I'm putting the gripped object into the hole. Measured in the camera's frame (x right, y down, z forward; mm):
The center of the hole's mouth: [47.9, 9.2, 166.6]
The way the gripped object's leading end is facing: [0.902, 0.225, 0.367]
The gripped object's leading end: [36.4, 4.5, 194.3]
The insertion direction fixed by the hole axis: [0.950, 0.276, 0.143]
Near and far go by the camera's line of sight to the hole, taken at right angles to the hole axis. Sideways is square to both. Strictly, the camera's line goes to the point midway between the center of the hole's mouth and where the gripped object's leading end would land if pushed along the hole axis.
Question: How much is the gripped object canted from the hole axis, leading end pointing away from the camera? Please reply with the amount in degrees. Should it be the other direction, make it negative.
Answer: 13

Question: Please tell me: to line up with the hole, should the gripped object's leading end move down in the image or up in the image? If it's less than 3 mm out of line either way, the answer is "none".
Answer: none

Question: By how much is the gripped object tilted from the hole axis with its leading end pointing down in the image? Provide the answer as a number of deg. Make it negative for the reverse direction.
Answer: -2

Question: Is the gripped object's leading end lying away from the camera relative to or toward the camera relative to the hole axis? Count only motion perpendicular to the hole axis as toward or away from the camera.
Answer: away
